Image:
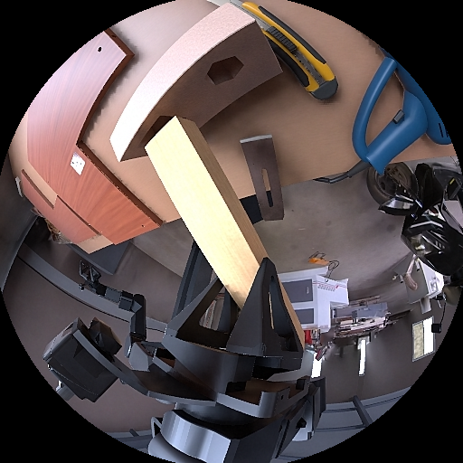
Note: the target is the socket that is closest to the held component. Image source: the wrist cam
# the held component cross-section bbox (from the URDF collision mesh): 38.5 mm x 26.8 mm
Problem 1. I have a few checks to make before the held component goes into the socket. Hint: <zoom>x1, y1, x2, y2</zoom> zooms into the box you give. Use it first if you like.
<zoom>70, 30, 290, 250</zoom>
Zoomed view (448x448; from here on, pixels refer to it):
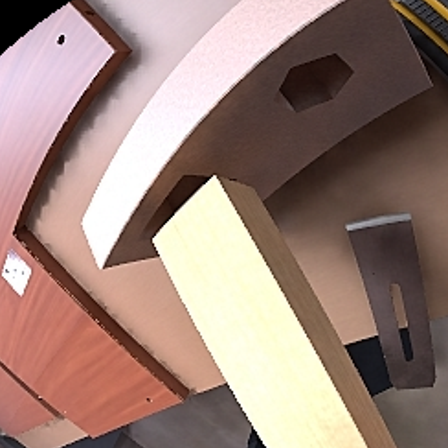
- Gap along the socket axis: 12 mm
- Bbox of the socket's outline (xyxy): [135, 174, 236, 241]
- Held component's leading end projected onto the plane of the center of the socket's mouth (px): (191, 190)
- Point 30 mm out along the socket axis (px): (211, 260)
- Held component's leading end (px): (202, 211)
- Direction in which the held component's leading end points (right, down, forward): [-0.48, -0.85, -0.20]
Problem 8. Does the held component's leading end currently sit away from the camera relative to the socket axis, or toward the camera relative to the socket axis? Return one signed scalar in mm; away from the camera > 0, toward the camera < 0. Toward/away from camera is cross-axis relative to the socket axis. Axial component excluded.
-12
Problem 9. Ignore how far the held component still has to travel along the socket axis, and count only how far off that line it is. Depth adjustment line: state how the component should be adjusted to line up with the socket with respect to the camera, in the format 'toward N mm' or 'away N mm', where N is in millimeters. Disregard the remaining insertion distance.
away 12 mm
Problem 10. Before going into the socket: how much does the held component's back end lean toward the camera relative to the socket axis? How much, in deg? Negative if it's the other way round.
1.1
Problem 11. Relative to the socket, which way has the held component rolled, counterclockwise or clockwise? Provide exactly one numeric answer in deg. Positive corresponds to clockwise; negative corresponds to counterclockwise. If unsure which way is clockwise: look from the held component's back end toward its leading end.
8.8
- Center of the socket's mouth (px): (184, 209)
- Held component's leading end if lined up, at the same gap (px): (194, 228)
